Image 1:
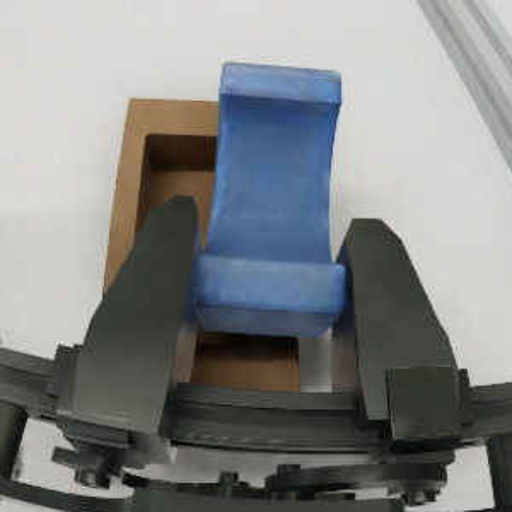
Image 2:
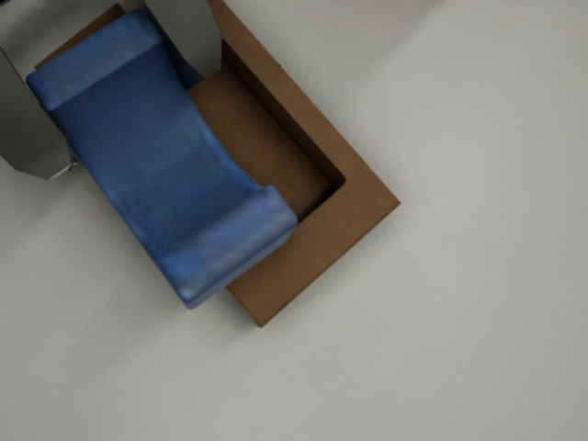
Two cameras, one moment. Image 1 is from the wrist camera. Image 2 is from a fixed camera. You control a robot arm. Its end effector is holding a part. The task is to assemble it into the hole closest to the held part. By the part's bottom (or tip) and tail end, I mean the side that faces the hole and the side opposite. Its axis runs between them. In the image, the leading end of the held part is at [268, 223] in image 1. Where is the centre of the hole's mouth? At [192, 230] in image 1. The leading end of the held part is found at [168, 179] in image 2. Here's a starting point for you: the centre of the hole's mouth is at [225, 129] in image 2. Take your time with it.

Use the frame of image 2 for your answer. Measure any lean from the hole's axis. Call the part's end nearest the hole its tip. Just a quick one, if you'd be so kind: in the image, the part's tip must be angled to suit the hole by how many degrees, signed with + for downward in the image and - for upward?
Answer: -3.3°
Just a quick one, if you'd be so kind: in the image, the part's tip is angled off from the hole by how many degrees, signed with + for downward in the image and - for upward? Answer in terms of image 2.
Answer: +3.3°
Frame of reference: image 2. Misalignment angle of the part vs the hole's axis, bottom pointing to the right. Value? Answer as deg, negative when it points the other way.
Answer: 0.0
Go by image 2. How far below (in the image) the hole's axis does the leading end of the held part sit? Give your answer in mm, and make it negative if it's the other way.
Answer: 14.0
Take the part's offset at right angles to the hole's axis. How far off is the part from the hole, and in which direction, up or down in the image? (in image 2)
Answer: 14.0 mm down
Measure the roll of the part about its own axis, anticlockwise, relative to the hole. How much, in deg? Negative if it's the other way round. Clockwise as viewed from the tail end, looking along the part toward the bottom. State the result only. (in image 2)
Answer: -5.0
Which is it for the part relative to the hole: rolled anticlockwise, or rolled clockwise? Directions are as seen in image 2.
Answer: Clockwise
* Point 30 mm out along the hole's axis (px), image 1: [188, 175]
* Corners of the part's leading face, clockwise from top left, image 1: [223, 123], [324, 131], [322, 338], [199, 330]
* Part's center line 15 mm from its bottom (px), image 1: [272, 200]
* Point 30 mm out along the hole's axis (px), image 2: [228, 96]
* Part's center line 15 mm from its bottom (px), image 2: [164, 164]
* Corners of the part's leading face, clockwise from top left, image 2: [48, 117], [147, 54], [287, 241], [189, 312]
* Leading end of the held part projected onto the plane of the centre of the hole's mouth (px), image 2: [168, 182]
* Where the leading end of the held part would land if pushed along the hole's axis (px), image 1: [267, 228]
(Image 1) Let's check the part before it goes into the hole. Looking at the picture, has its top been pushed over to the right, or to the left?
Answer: Left
